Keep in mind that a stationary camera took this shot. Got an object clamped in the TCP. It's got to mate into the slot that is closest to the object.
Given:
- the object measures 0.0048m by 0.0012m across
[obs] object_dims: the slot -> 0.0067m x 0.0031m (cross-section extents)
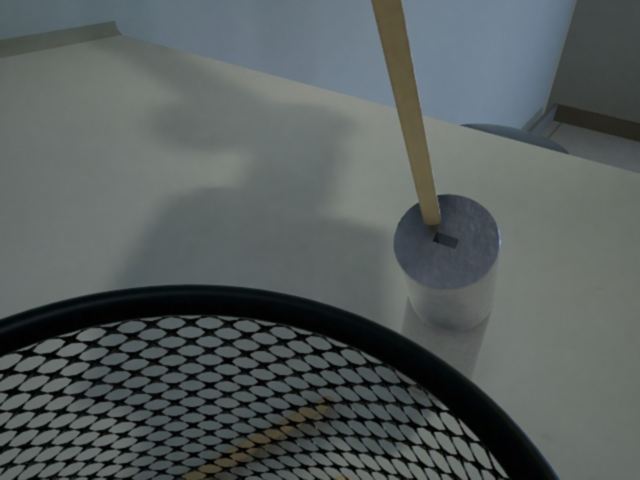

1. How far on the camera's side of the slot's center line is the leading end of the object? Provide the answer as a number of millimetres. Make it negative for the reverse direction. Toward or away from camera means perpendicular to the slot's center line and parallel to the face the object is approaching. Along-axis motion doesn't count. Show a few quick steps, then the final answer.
Leading end at x=432, y=223, slot at x=445, y=240
Gap along the axis ≈ 0.9 mm
Pushed straight in, it lands at x=433, y=224
Its miss has a component of 17.4 px further from the camera
Scale that way ≈ 3.26 px/mm
Offset = 17.4 / 3.26 = 5.3 mm
Answer: -5.3

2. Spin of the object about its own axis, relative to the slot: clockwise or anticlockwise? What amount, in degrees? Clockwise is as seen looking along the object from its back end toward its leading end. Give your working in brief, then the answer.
Across its leading end, its midline runs from x=424, y=223 to x=441, y=222
Matched to the slot, that would run from x=425, y=220 to x=440, y=225
So it's rolled about 25° anticlockwise
Answer: anticlockwise, 25°

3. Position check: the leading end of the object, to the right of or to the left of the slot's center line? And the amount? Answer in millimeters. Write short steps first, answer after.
Leading end at x=432, y=223, slot at x=445, y=240
Gap along the axis ≈ 0.9 mm
Pushed straight in, it lands at x=433, y=224
Its miss has a component of 10.3 px to the left
Scale that way ≈ 3.63 px/mm
Offset = 10.3 / 3.63 = 2.8 mm
Answer: left, 2.8 mm

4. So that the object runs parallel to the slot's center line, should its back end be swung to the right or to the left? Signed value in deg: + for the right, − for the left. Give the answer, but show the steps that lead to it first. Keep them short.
Leading end at x=432, y=223
50 mm back along its center line: x=411, y=117
If it were straight, that would be at x=417, y=124
The difference has a component of 5.1 px to the left
At about 4.85 px/mm, that's 5.1 / 4.85 = 1.1 mm
Its back end leans asin(1.1 / 50) = 1° that way, so its leading end points to the right
Answer: 1
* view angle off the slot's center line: 23°
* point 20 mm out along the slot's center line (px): x=442, y=209
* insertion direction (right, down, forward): [0.23, 0.39, 0.89]
